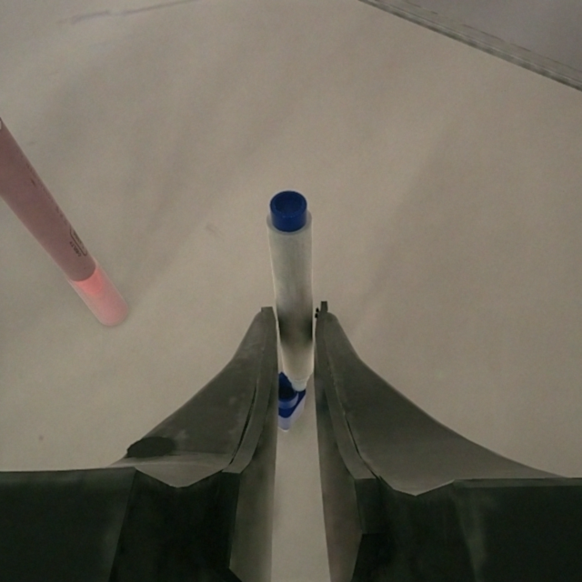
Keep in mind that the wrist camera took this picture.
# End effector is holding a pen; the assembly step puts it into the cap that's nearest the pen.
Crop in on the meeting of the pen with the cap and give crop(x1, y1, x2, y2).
crop(240, 320, 340, 420)
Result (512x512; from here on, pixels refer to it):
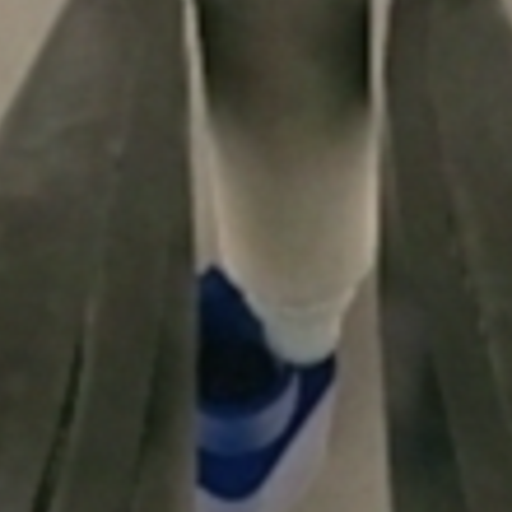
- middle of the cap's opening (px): x=230, y=349
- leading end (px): x=304, y=351
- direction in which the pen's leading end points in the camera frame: [0.04, 0.57, 0.82]

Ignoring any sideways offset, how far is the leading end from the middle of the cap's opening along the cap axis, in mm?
Hard to tell from nearly end-on: probably 0 to 17 mm. A side view would settle it.
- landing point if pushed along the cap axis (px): x=304, y=354

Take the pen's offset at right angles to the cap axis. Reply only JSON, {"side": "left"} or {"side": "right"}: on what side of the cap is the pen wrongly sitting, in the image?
{"side": "right"}

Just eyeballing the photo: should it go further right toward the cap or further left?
It should go further left.

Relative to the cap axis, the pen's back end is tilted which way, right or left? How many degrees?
left, 3°

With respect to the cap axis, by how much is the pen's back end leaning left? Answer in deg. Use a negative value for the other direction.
3

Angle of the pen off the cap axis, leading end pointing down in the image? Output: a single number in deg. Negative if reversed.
10

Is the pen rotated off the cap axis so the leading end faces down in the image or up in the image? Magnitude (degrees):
down, 10°
